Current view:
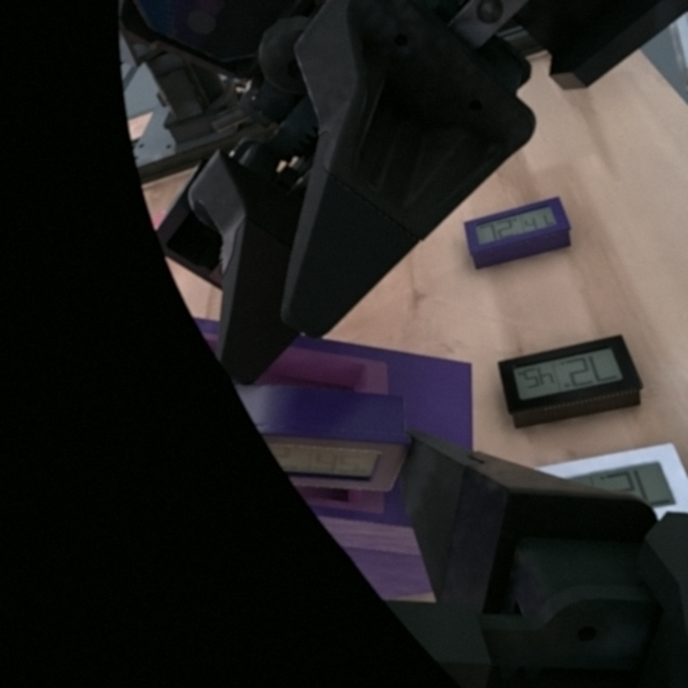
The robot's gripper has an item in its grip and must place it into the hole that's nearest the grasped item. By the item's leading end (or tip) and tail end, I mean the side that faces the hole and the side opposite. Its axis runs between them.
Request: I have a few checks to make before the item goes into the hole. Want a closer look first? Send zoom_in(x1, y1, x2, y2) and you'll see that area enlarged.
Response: zoom_in(40, 278, 450, 688)
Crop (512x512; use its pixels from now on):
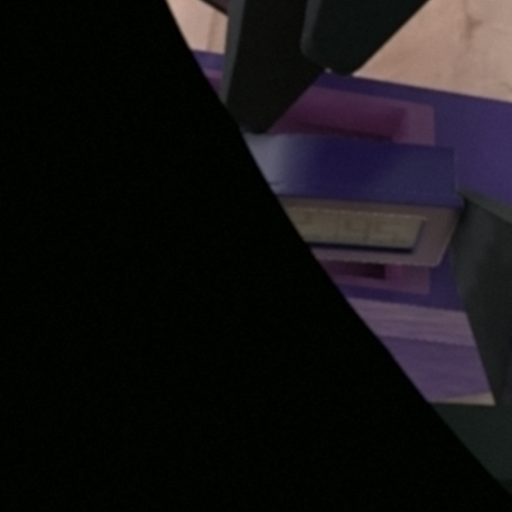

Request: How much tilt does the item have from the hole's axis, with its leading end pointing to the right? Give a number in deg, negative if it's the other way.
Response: +8

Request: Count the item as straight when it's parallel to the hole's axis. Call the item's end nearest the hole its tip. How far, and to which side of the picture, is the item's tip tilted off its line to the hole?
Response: 8° to the right

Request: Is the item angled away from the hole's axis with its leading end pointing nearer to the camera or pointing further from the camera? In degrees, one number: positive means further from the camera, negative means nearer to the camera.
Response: -5

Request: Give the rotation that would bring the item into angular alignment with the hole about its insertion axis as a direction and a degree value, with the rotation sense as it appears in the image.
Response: clockwise 2 deg

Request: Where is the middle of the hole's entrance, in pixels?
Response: [285, 231]

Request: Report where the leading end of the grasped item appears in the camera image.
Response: [316, 229]

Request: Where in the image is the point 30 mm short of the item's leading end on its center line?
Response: [322, 170]

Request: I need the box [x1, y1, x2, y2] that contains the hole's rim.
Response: [154, 180, 405, 282]

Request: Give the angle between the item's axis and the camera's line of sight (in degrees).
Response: 23°

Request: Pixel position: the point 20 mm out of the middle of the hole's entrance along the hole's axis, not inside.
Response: [294, 206]

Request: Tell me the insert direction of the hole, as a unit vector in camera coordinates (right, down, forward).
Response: [-0.20, 0.44, 0.87]

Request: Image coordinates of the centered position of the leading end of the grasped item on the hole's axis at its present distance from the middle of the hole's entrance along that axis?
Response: [289, 218]

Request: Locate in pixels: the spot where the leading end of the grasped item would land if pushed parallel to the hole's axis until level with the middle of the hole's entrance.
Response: [310, 241]
